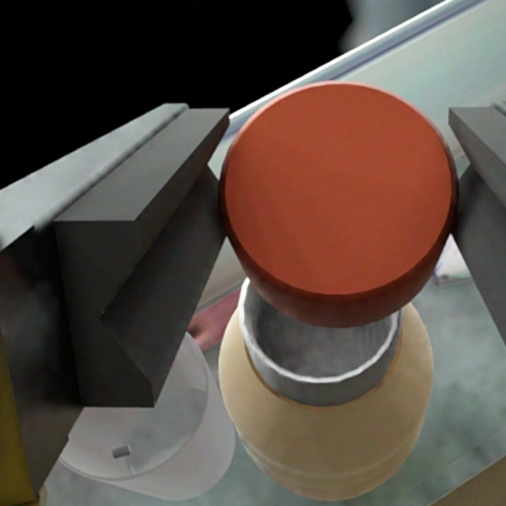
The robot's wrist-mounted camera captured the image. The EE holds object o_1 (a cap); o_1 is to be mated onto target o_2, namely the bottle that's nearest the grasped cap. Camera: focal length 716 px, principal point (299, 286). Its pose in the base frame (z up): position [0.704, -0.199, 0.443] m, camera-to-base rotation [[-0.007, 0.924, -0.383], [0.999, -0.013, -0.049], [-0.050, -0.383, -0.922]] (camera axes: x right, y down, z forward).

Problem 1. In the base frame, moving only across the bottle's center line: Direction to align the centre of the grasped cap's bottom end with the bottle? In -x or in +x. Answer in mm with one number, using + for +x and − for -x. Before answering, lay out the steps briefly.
Move right ≈ -4.2 mm, along [-0.02, 1.00, 0.00]
Move away from the camera ≈ -7.5 mm, along [-1.00, -0.02, 0.00]
x: -4.2 × -0.02 + -7.5 × -1.0 = 7.6 mm
So: 7.6
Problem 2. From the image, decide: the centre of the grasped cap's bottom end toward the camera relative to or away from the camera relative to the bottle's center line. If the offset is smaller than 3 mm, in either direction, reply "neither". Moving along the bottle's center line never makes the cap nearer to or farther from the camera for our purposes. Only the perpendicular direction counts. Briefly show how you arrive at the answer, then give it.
Bottom at (338, 225), bottle at (320, 306)
Gap along the axis ≈ 23.4 mm
Pushed straight on, it lands at (338, 274)
Its miss has a component of 31.5 px away from the camera
Scale that way ≈ 4.22 px/mm
Offset = 31.5 / 4.22 = 7.5 mm
So: away
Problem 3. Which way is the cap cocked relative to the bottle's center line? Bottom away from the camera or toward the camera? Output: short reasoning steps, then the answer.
If it were straight, the cap would be seen about 27° from end-on
It's seen about 19° from end-on
Its tail end leans 27 - 19 = 8° toward the camera, so its bottom points away from the camera
So: away
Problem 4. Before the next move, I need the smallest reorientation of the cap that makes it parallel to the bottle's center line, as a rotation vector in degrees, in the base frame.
[-1, -8, 0]
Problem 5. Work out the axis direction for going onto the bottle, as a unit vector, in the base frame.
[0.00, 0.00, -1.00]
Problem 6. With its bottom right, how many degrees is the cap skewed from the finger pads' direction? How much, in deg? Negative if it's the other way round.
1
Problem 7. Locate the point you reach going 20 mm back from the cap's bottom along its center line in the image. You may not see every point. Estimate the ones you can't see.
(337, 185)
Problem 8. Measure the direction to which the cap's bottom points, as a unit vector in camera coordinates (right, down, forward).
[0.06, 0.25, 0.97]
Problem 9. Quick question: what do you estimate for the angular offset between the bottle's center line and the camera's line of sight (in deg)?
21°
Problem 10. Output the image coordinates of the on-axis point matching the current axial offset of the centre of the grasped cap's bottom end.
(317, 261)
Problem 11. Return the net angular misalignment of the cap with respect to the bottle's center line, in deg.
8°
